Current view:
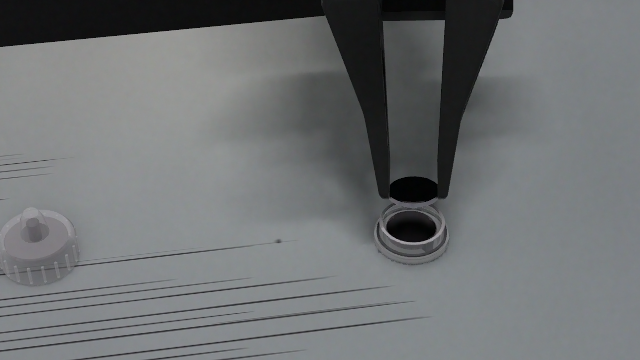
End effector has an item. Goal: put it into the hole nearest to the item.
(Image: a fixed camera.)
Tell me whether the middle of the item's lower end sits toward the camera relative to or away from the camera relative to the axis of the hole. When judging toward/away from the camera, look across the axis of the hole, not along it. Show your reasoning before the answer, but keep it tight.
Leading end at [413, 196], hole at [412, 221]
Gap along the axis ≈ 11.2 mm
Pushed straight in, it lands at [412, 217]
Its miss has a component of 4.3 px away from the camera
Scale that way ≈ 1.78 px/mm
Offset = 4.3 / 1.78 = 2.4 mm
Answer: Away
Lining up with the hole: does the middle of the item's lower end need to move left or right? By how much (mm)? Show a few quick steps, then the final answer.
Leading end at [413, 196], hole at [412, 221]
Gap along the axis ≈ 11.2 mm
Pushed straight in, it lands at [412, 217]
Its miss has a component of 0.0 px right
Scale that way ≈ 2.58 px/mm
Offset = 0.0 / 2.58 = 0.0 mm
Answer: 0.0 mm
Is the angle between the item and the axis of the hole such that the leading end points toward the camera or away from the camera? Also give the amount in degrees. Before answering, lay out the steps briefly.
If it were straight, the item would be seen about 47° from end-on
It's seen about 59° from end-on
Its rear end leans 59 - 47 = 12° away from the camera, so its leading end points toward the camera
Answer: 12 deg toward
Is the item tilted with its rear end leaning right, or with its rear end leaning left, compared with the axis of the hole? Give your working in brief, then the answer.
Leading end at [413, 196]
10 mm back along its center line: [413, 173]
If it were straight, that would be at [414, 176]
The difference has a component of 1.4 px left
At about 2.64 px/mm, that's 1.4 / 2.64 = 0.5 mm
Its rear end leans asin(0.5 / 10) = 3° that way, so its leading end points right
Answer: Left
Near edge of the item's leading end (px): [412, 209]
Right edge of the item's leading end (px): [439, 196]
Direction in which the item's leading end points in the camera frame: [0.04, 0.86, 0.50]
